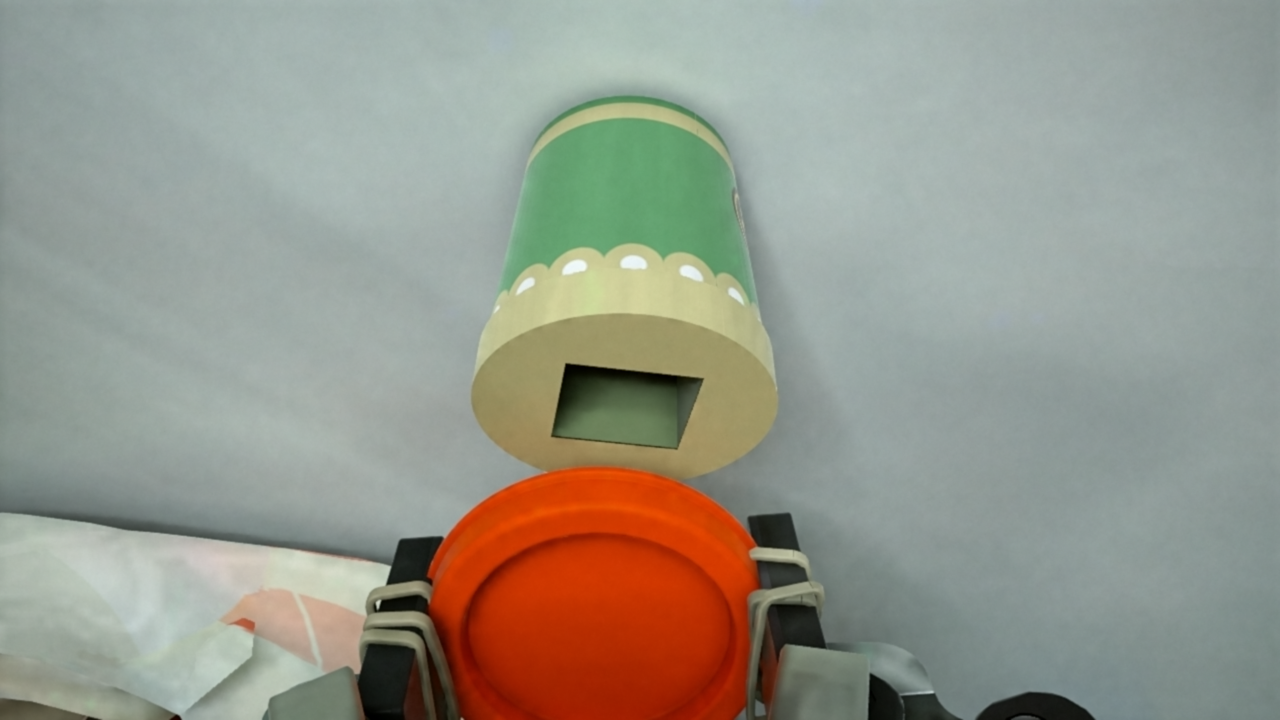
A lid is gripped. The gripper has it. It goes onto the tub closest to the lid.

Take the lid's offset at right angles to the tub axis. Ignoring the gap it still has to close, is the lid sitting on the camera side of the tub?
No

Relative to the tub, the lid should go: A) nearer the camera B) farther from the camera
A

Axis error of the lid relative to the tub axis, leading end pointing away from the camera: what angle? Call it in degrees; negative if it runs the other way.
27

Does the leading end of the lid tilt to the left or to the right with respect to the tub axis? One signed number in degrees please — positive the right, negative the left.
0
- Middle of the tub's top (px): [624, 408]
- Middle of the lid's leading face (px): [599, 614]
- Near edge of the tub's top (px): [628, 312]
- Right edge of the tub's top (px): [777, 413]
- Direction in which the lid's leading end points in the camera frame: [-0.01, -0.45, 0.89]
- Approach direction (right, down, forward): [0.01, -0.81, 0.59]
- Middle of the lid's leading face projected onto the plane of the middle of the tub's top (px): [605, 457]
